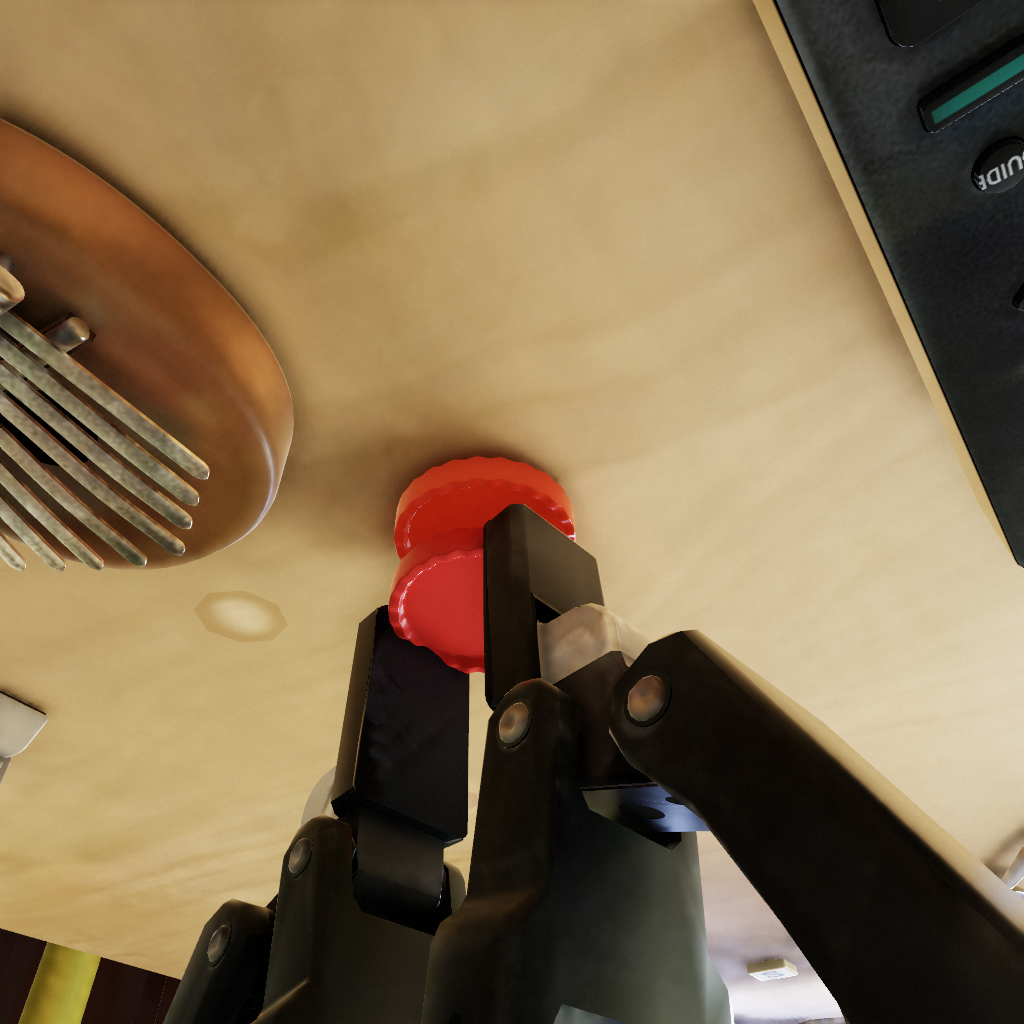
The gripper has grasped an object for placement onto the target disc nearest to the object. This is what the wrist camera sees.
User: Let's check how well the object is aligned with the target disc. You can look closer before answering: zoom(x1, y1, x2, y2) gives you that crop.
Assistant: zoom(350, 370, 720, 740)
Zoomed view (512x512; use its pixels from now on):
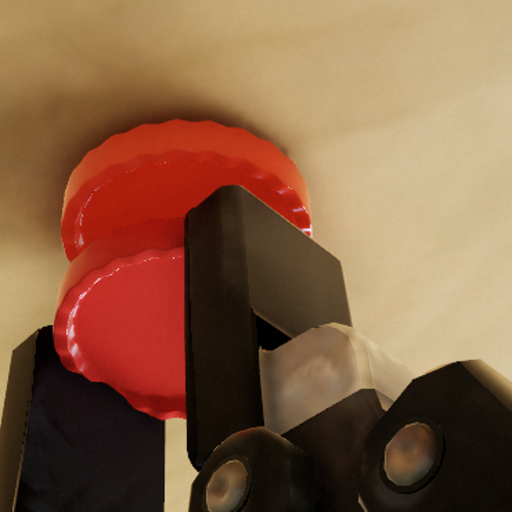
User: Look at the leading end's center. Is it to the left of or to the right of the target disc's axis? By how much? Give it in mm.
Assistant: 0.5 mm left
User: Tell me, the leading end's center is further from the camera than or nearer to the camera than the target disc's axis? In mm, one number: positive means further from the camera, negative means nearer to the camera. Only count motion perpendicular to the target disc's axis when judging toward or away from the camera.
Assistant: 7.9
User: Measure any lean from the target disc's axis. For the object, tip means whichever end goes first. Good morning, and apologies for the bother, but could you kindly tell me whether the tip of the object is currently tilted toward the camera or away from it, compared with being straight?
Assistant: Away
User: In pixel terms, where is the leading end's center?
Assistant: (181, 306)
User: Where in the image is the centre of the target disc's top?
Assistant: (186, 242)
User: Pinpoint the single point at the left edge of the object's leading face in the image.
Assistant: (57, 304)
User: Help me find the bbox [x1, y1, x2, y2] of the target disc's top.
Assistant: [59, 152, 312, 318]
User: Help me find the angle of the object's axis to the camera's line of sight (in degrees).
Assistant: 46.4
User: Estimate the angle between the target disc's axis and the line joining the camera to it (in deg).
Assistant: 49.0
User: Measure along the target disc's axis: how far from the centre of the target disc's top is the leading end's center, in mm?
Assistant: 4.1 mm
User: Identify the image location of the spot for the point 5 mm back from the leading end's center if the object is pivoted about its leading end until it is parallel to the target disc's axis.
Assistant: (180, 338)
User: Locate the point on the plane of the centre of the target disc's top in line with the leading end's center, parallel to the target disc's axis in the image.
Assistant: (182, 281)
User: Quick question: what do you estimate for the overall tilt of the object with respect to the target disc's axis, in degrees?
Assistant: 6.1
